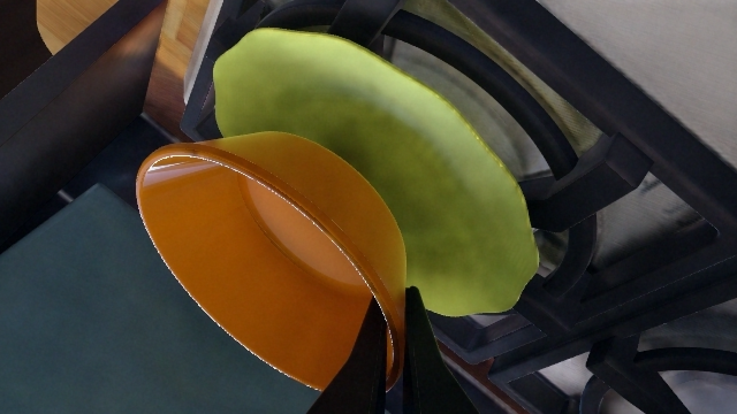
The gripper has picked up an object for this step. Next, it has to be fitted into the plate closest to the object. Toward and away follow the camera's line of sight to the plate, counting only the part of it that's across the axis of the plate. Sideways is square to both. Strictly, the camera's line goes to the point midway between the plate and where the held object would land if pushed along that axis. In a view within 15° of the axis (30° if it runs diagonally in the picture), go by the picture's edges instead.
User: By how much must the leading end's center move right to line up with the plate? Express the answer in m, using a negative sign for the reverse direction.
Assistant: 0.0036
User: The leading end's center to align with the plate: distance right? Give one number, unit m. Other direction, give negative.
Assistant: 0.0036
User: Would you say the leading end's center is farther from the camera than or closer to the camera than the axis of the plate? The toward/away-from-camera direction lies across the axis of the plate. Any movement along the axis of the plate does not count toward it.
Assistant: Farther
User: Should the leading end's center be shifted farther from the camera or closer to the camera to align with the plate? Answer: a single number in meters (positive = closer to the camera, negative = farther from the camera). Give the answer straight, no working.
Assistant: 0.0030
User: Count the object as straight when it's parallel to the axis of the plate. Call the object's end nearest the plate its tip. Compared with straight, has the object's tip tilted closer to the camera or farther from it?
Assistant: Farther from the camera.
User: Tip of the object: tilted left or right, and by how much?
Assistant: Right by 2°
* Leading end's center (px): (322,213)
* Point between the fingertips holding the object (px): (397,306)
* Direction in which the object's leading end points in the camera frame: [0.54, -0.63, 0.56]
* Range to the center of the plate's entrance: 21.7 cm
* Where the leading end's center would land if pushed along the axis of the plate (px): (344,185)
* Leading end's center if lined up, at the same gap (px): (336,217)
